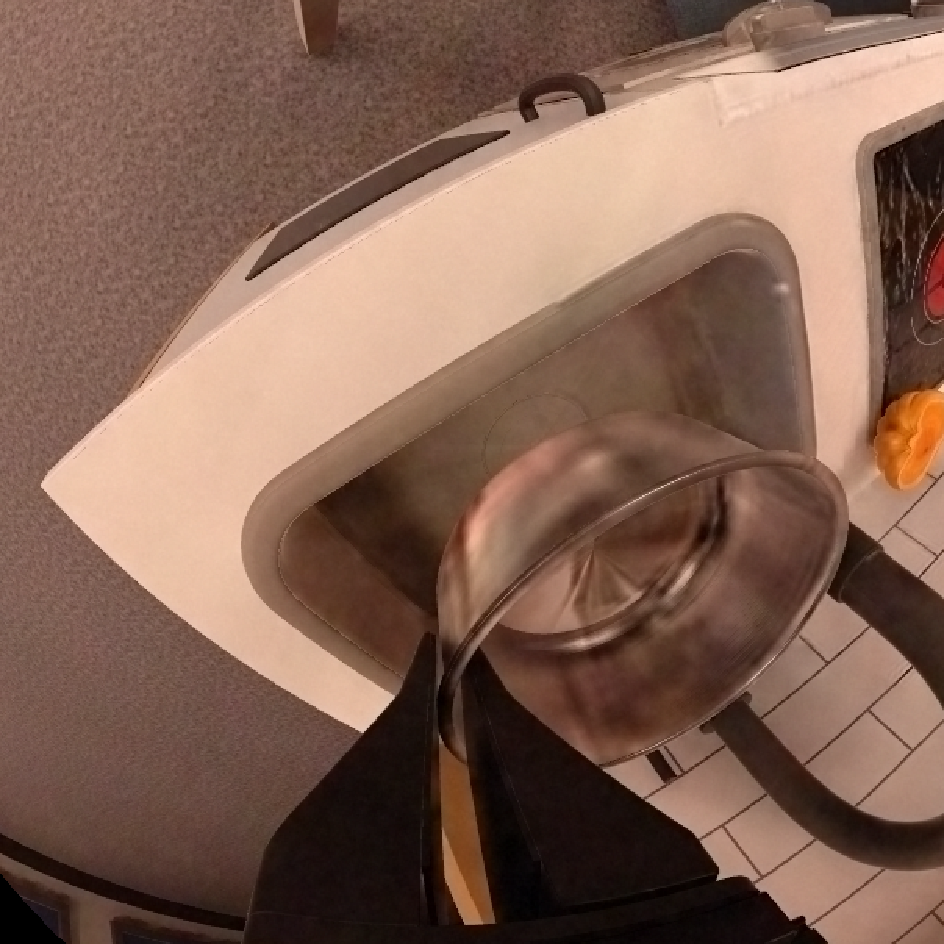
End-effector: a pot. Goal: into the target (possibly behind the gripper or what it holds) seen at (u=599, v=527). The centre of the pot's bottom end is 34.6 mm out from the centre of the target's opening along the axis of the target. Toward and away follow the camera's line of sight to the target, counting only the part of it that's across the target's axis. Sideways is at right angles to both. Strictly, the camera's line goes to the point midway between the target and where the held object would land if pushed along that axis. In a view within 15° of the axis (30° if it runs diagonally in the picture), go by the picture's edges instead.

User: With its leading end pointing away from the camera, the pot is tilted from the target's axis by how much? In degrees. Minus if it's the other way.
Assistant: 0
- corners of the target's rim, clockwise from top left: x=236, y=553, x=774, y=223, x=808, y=491, x=471, y=723

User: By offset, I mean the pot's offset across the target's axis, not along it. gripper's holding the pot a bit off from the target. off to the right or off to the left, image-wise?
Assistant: to the left

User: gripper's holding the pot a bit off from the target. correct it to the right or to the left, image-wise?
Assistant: to the right
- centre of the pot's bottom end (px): x=592, y=546
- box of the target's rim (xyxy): [236, 223, 808, 723]

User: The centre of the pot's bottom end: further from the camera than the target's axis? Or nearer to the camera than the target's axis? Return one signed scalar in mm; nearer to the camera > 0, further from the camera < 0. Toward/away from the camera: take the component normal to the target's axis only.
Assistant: 35
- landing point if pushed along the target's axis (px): x=548, y=485
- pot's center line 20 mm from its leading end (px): x=623, y=588
